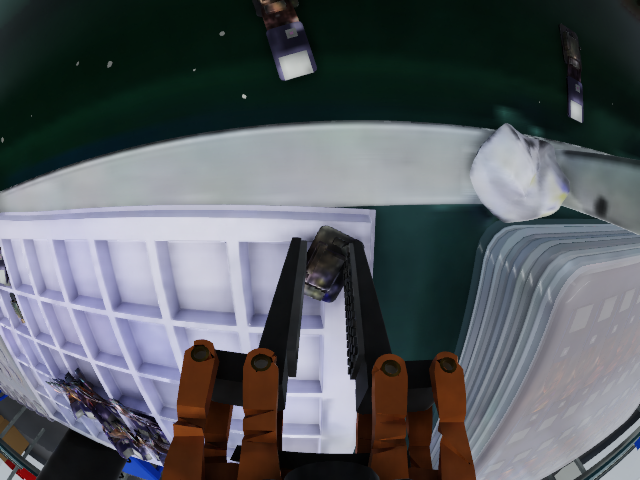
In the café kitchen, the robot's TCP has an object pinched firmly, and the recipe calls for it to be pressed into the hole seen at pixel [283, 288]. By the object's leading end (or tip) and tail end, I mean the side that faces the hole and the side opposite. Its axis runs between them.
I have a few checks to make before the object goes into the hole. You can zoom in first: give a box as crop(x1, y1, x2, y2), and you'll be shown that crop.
crop(130, 120, 410, 400)
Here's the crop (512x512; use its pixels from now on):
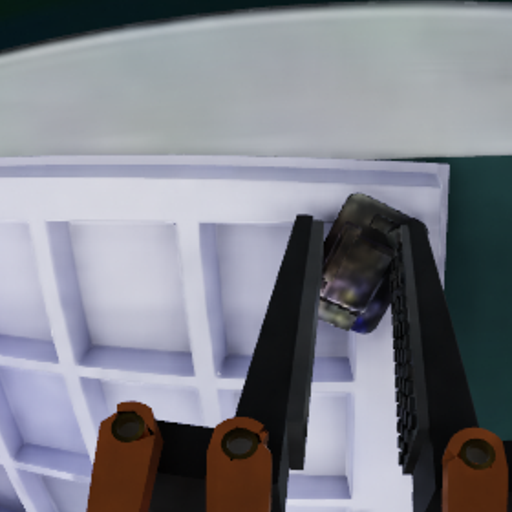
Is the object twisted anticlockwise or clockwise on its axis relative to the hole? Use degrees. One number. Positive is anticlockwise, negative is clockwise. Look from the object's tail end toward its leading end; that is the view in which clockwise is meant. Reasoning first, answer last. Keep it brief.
Across its leading end, its midline runs from (321, 247) to (400, 284)
Matched to the hole, that would run from (316, 265) to (406, 266)
So it's rolled about 26° clockwise
Answer: -26
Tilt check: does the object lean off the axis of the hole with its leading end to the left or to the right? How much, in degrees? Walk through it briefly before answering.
Leading end at (361, 266)
10 mm back along its center line: (362, 279)
If it were straight, that would be at (363, 280)
The difference has a component of 0.6 px to the left
At about 3.63 px/mm, that's 0.6 / 3.63 = 0.2 mm
Its tail end leans asin(0.2 / 10) = 1° that way, so its leading end points to the right
Answer: right, 1°
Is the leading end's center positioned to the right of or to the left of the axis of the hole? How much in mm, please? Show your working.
Leading end at (361, 266), hole at (280, 308)
Gap along the axis ≈ 2.1 mm
Pushed straight in, it lands at (361, 263)
Its miss has a component of 77.1 px to the right
Scale that way ≈ 3.31 px/mm
Offset = 77.1 / 3.31 = 23.3 mm
Answer: right, 23.3 mm
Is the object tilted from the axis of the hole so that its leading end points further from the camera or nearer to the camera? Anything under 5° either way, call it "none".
none
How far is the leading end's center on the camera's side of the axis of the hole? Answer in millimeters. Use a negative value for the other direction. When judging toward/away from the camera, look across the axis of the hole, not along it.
+17.4
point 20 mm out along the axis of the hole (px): (272, 341)
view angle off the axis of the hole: 28°
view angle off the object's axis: 22°
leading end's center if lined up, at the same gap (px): (279, 311)
